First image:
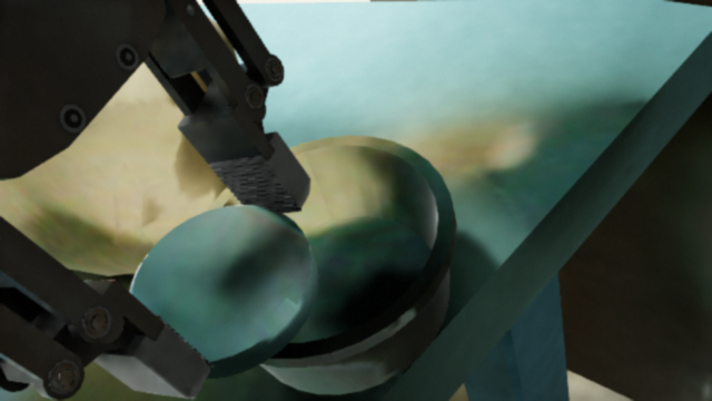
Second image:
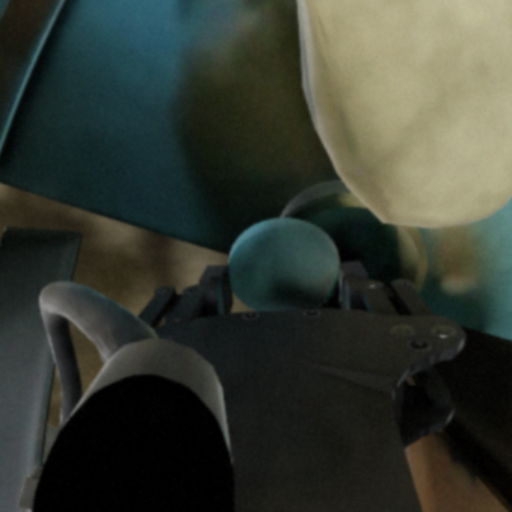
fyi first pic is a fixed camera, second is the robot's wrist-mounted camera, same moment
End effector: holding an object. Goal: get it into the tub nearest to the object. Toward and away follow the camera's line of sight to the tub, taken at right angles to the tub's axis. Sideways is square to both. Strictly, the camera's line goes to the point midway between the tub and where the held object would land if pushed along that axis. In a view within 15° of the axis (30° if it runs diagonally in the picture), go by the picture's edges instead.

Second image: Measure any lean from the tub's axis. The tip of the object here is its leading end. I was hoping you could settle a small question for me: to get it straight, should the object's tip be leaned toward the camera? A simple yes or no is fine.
No

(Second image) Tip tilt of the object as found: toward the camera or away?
As found, the tip is tilted 3° toward the camera.

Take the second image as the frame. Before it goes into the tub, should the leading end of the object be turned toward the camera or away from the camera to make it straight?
away

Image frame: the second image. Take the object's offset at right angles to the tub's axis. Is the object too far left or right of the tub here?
left

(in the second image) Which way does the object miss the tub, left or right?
left

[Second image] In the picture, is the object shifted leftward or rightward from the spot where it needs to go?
It's shifted leftward.

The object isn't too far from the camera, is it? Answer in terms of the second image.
No, it isn't.

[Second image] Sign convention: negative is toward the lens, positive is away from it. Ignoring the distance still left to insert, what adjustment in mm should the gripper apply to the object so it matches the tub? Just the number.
11.4
